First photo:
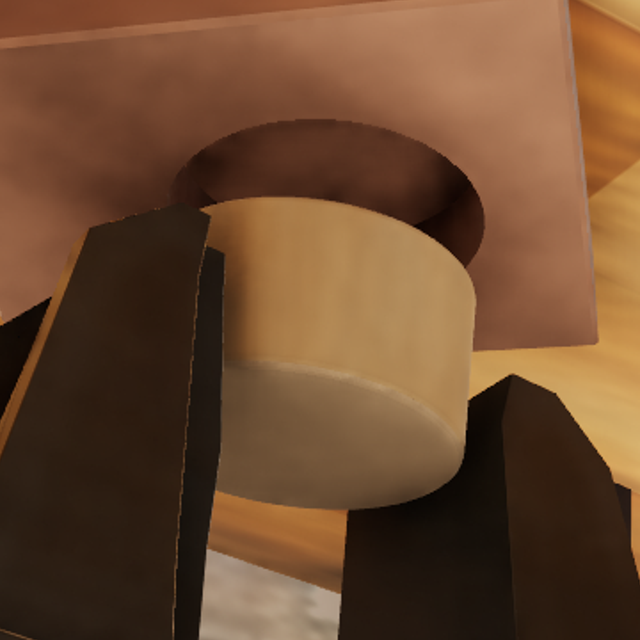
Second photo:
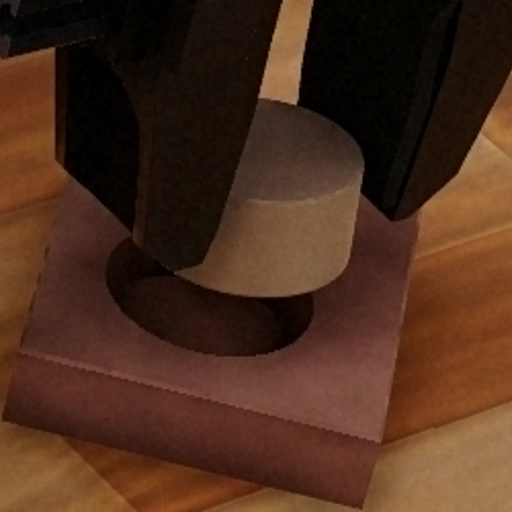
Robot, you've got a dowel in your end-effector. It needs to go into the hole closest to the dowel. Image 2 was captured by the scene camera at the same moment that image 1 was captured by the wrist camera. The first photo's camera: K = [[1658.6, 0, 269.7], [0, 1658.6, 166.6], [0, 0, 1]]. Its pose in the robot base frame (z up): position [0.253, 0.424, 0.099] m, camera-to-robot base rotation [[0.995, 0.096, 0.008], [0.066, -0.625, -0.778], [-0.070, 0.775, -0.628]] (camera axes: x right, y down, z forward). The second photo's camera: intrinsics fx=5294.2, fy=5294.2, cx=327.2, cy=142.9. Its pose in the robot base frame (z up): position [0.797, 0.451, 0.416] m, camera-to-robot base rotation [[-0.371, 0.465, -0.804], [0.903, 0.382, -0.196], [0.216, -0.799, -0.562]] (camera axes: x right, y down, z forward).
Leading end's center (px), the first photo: [311, 281]
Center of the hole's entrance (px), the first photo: [324, 223]
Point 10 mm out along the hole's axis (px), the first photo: [318, 319]
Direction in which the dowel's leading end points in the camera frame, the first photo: [0.13, -0.83, 0.54]
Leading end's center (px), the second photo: [245, 244]
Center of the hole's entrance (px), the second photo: [209, 289]
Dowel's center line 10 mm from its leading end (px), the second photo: [255, 177]
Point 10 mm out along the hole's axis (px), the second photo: [225, 228]
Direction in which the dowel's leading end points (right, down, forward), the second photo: [-0.14, 0.86, 0.49]
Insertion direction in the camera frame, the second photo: [-0.22, 0.80, 0.56]
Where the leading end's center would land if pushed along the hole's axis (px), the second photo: [232, 294]
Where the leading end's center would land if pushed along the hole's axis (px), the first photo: [316, 202]

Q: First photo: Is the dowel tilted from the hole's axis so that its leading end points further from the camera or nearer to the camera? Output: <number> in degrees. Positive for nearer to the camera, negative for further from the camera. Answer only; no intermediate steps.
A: 6.1

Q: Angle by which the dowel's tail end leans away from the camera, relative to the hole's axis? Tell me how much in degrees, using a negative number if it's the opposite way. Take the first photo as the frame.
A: 6.1

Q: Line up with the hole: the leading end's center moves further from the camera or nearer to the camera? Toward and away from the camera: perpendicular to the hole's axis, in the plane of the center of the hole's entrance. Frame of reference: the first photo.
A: Further

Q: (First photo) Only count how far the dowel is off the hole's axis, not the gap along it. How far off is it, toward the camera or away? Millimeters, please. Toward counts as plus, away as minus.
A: +2.9 mm

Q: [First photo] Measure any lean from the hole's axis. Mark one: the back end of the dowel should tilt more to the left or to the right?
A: right

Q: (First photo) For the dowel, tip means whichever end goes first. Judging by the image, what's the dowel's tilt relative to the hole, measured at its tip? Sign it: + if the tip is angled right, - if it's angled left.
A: 3.7°
